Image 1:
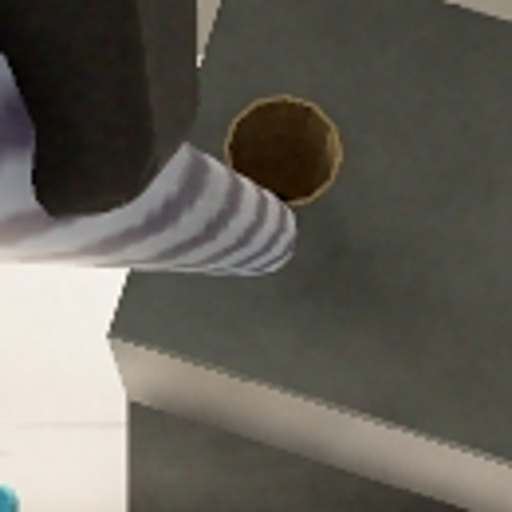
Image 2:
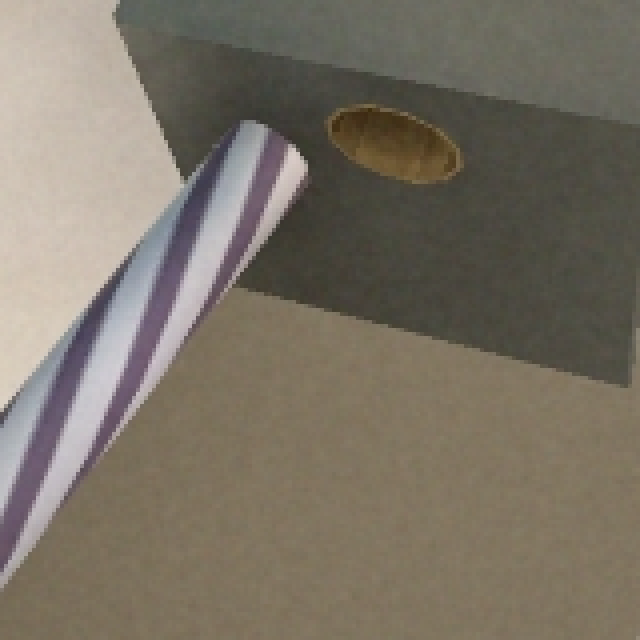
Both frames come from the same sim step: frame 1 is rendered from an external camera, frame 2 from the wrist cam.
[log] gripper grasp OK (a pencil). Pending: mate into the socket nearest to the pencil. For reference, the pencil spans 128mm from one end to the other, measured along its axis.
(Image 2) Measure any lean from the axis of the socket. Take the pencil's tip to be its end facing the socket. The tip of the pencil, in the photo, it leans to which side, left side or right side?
right
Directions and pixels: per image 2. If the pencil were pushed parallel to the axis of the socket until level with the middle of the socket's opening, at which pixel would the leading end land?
[283, 122]
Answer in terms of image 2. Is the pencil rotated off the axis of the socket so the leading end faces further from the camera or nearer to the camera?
Further
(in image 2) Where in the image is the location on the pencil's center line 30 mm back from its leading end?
[27, 463]
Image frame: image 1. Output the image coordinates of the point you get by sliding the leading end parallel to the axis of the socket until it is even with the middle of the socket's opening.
[254, 241]
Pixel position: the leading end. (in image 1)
[255, 233]
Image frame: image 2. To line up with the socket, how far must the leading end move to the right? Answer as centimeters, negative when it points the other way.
0.85
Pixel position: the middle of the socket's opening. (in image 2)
[393, 145]
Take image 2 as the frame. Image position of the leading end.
[271, 152]
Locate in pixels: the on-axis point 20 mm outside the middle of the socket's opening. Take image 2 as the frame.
[312, 386]
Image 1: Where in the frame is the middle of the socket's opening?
[282, 151]
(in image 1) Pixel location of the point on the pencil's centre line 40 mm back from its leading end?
[172, 208]
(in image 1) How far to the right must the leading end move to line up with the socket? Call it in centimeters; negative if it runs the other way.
0.08
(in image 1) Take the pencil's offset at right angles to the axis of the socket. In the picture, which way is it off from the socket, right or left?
left
